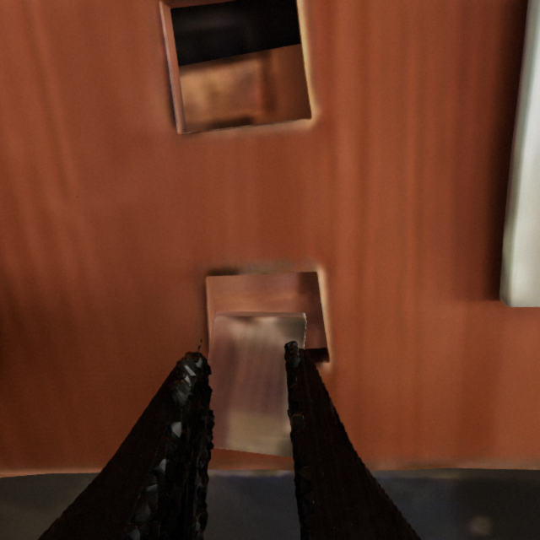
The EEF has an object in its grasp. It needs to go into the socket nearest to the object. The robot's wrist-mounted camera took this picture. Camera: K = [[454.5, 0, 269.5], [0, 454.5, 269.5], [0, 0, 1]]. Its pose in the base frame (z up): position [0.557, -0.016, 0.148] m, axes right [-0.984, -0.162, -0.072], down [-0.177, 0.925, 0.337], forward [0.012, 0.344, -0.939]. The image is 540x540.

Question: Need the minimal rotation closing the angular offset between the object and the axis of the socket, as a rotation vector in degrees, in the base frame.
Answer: [-12, 0, 0]

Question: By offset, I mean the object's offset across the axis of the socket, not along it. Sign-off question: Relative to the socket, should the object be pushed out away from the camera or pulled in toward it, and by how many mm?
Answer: In toward the camera, 1 mm

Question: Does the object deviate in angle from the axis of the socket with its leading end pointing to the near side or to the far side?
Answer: far side

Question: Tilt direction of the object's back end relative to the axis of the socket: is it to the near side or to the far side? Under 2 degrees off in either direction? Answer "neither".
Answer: near side

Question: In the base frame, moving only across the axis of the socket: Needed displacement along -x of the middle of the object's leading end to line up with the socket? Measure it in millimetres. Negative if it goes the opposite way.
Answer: 0

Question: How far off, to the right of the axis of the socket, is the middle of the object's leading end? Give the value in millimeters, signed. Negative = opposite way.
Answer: 0

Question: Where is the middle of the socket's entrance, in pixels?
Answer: x=263, y=320

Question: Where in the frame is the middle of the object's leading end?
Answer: x=253, y=375

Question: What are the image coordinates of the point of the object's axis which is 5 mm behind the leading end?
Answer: x=251, y=383

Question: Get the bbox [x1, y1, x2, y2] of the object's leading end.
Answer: [203, 303, 305, 444]

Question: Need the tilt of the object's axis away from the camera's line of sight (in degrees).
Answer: 21.0

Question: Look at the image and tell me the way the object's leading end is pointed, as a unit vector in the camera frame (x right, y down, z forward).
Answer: [0.04, -0.13, 0.99]

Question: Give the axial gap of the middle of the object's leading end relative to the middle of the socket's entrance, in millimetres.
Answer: 28

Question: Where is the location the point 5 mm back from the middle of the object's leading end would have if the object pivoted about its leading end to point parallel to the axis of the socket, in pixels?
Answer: x=251, y=387

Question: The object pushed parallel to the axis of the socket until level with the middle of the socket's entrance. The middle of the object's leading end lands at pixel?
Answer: x=263, y=323
